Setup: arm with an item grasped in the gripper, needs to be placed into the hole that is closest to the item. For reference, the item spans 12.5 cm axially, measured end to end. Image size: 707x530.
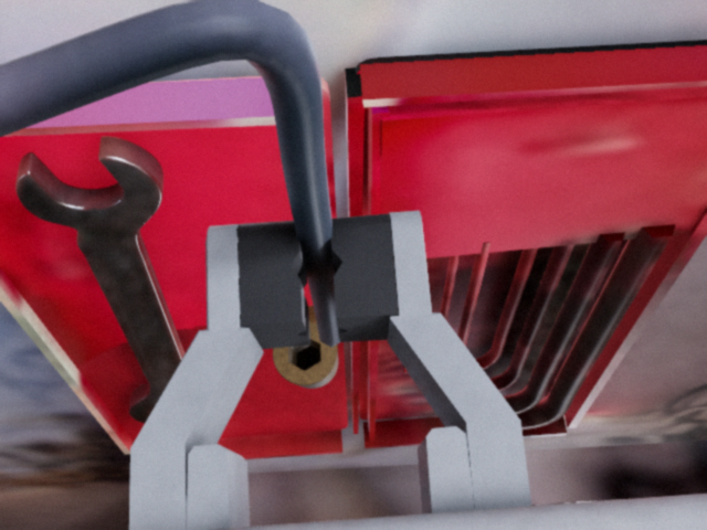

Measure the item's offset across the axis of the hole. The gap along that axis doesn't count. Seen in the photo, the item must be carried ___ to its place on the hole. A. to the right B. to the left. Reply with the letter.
B

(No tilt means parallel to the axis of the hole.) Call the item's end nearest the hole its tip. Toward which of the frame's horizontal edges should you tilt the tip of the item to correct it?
Toward the top edge

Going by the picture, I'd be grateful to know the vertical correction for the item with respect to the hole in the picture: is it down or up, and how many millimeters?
Down, 2.4 mm
